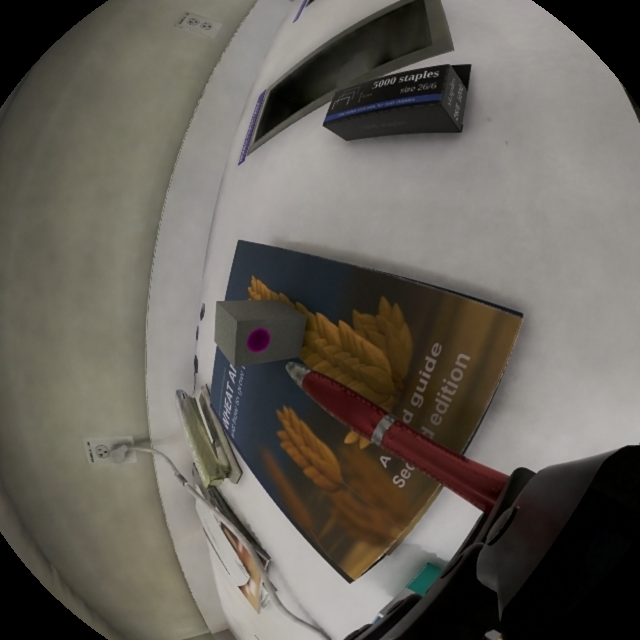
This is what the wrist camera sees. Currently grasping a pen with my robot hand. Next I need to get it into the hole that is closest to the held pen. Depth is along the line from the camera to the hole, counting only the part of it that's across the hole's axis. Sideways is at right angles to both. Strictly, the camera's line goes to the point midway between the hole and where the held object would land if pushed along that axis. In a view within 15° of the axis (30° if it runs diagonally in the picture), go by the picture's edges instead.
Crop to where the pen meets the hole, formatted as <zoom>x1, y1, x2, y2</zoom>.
<zoom>210, 310, 340, 440</zoom>
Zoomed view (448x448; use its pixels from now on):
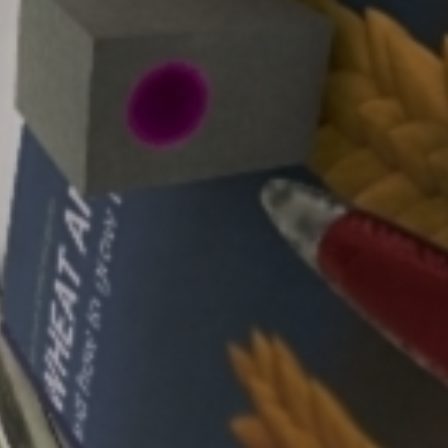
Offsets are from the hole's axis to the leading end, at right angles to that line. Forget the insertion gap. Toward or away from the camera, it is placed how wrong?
Too far away from the camera
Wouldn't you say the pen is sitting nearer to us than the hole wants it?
No
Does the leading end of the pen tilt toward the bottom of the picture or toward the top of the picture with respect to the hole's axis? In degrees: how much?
down, 4°
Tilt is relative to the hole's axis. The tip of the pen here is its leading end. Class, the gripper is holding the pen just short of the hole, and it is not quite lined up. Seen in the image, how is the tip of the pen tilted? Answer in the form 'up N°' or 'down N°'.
down 4°
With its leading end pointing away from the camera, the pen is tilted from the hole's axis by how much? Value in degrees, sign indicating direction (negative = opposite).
-2
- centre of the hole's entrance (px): (168, 105)
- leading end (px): (271, 191)
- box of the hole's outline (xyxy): [134, 70, 201, 139]
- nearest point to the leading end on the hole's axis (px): (253, 181)
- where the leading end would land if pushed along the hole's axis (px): (185, 115)
